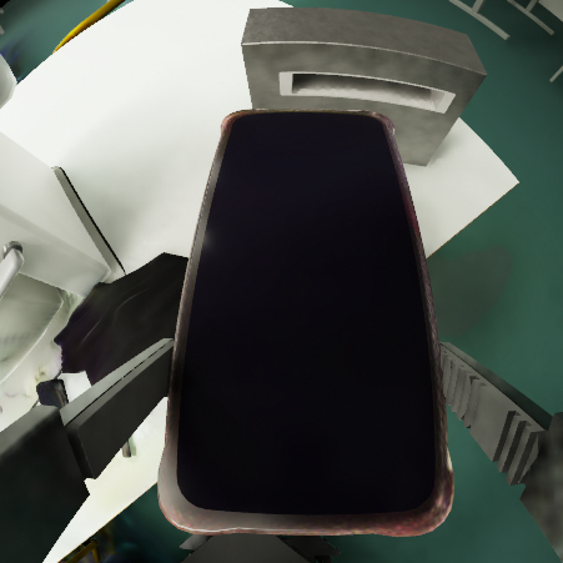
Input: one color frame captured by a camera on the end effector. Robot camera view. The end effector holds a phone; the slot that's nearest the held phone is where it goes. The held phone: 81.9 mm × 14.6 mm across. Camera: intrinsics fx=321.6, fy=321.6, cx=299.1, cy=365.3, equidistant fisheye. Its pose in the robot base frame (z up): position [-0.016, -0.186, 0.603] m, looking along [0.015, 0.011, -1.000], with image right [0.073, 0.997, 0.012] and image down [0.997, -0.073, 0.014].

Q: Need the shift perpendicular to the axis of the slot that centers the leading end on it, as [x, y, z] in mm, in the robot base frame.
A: [3.0, 32.7, 3.4]
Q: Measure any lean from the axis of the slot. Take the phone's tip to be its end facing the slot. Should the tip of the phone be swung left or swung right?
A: It should be swung right.
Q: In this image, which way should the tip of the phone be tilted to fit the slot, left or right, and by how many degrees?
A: Right, 2 degrees
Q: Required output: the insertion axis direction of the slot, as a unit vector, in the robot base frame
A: [-1.00, 0.09, 0.00]
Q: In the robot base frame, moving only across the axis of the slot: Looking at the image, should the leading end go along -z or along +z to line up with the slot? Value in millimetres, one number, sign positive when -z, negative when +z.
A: -3
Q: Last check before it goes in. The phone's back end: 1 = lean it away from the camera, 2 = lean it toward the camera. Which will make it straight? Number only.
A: 1
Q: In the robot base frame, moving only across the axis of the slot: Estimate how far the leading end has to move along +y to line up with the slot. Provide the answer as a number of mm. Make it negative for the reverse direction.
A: 33
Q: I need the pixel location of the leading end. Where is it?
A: (307, 117)
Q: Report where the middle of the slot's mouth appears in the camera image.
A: (369, 88)
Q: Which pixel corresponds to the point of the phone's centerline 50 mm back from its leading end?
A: (307, 176)
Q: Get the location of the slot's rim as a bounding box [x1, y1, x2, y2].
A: [290, 73, 445, 110]
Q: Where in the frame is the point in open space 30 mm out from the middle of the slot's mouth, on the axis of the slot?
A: (373, 125)
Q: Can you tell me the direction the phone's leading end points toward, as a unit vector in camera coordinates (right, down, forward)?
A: [0.01, -0.96, 0.27]
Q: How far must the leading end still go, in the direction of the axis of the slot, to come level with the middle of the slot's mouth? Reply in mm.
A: 25 mm
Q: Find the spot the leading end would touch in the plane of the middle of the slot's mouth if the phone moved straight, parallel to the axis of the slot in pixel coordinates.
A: (307, 88)
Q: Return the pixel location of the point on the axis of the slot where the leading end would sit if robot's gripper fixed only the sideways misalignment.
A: (373, 118)
